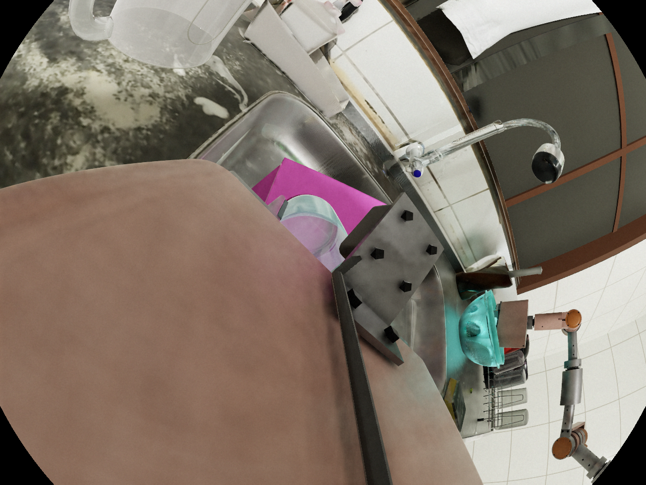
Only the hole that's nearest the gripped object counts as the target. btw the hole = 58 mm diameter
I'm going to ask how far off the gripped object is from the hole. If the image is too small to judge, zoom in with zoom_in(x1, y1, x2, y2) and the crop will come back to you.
zoom_in(230, 130, 390, 290)
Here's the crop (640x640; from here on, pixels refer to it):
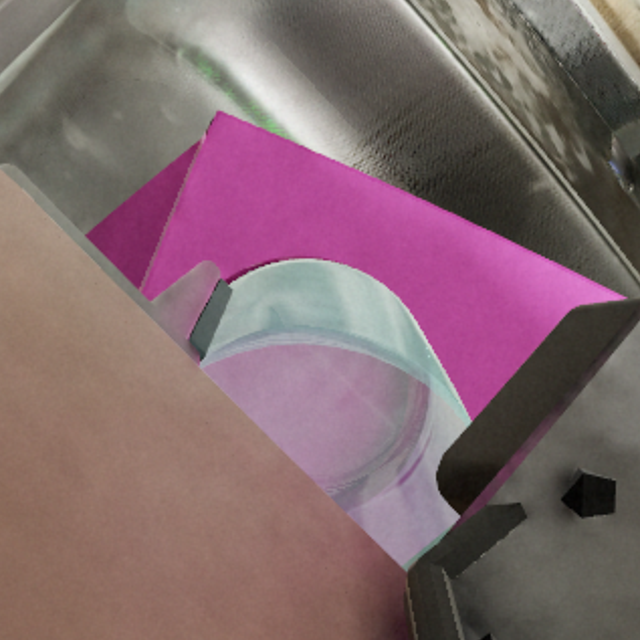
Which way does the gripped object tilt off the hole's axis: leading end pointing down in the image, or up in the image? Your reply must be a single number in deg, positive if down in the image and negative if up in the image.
-15
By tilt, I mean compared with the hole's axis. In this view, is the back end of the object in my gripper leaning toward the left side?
Yes
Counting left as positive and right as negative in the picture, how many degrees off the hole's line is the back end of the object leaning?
12°
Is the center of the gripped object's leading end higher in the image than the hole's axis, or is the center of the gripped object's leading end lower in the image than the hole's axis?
Higher
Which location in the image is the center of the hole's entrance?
(302, 390)
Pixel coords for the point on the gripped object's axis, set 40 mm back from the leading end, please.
(304, 449)
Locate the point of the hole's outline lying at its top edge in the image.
(302, 255)
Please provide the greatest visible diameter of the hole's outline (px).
267 px
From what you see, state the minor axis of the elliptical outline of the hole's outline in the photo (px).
259 px
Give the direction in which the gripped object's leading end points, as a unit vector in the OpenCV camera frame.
[-0.05, -0.38, 0.93]
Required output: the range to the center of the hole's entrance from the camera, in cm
21.6 cm
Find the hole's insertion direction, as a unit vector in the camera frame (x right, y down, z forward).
[-0.27, -0.11, 0.96]
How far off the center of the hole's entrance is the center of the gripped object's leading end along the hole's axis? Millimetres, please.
Hard to tell when looking along the axis: probably 0 to 18 mm. A side view would settle it.
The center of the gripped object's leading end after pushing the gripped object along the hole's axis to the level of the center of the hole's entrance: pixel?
(297, 375)
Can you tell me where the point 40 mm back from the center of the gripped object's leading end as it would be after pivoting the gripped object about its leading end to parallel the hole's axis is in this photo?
(356, 386)
